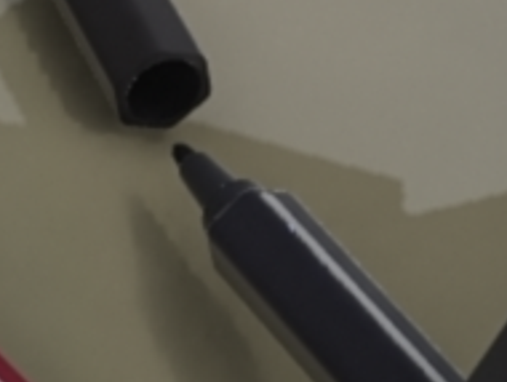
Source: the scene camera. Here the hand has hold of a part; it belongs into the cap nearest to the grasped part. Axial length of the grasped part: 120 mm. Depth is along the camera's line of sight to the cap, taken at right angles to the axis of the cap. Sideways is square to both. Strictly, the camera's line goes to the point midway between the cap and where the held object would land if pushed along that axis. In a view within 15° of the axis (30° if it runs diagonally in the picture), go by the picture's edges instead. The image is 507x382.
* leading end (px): (174, 144)
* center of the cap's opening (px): (164, 91)
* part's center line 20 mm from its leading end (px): (264, 244)
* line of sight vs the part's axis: 41°
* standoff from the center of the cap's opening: 10 mm
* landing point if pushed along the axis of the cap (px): (141, 86)
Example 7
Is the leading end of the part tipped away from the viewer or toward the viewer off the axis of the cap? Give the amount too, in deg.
6° away
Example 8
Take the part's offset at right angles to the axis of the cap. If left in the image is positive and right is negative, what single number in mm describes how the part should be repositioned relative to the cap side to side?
-2 mm
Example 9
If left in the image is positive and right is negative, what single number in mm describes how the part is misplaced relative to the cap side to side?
+2 mm
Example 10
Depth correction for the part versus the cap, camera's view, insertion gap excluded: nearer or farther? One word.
farther
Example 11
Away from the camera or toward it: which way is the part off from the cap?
toward
